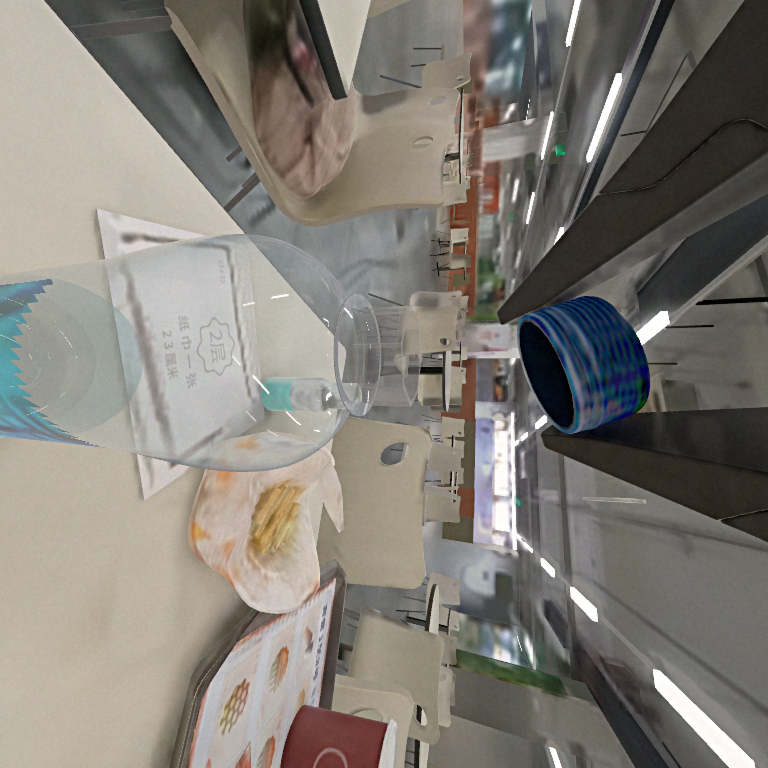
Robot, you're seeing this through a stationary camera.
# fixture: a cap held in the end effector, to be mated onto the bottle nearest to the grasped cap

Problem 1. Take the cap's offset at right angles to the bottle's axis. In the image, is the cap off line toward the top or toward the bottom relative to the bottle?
Toward the bottom

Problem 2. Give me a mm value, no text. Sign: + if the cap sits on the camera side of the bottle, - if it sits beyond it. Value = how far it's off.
-7.0

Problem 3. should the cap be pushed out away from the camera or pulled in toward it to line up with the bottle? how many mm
pulled in toward the camera, 7.0 mm

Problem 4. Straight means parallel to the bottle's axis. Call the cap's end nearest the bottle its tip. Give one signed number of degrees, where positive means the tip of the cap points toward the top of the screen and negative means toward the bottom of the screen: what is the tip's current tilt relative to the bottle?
-20

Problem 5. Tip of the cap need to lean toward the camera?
No

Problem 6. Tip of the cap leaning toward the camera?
Yes
